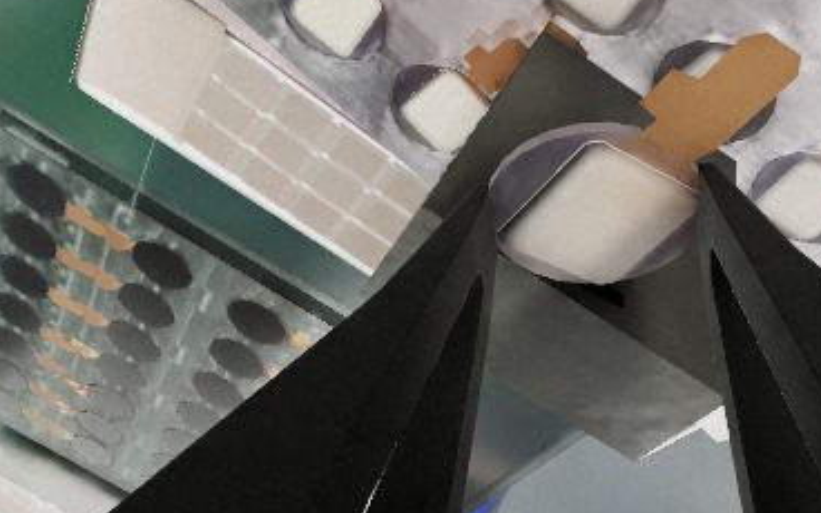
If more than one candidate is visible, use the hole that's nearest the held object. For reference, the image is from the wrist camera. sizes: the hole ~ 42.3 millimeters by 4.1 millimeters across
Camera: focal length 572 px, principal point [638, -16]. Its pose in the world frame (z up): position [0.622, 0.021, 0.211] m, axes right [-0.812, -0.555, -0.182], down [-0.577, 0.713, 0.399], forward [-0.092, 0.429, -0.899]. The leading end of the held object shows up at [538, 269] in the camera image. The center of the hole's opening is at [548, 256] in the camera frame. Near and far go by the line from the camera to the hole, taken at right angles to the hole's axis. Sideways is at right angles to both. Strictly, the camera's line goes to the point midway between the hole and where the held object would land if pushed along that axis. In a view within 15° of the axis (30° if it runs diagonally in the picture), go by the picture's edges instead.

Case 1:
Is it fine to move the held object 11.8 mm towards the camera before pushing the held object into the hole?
No. That move goes the wrong way. Swing the held object's tail end 3 degrees towards the camera, pivoting on its leading end. Roll it 14 degrees clockwise, as seen from its tail end. Shift the held object 11.8 mm away from the camera. Then slide it straight in.

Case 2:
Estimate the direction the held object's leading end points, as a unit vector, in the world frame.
[0.04, 1.00, 0.05]

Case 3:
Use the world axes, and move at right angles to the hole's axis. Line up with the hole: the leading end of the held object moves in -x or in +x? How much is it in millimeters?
-x, 3.6 mm

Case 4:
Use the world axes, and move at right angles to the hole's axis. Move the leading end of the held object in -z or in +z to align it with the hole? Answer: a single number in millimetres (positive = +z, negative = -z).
-11.2

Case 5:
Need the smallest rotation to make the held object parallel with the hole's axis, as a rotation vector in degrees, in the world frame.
[-3, 0, 3]

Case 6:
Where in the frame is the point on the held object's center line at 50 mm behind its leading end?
[695, 116]

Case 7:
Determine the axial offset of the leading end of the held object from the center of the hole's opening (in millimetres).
9.2 mm

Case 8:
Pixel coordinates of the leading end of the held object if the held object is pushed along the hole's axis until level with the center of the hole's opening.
[516, 291]
